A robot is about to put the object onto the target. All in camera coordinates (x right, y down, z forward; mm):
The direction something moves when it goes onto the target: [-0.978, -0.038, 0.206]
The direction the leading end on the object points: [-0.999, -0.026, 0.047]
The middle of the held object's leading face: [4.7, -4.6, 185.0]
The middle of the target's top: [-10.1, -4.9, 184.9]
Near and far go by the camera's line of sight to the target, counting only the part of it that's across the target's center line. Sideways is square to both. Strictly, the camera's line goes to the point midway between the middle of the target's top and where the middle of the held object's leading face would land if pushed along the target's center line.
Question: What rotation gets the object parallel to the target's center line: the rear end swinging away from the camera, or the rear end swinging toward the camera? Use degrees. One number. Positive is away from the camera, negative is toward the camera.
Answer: -9
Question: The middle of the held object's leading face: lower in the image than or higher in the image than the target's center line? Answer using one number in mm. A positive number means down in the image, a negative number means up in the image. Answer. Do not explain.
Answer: 0
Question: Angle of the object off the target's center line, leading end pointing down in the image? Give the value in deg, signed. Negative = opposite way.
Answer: 1
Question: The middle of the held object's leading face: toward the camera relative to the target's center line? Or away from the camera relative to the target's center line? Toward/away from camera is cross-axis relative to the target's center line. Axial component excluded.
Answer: away
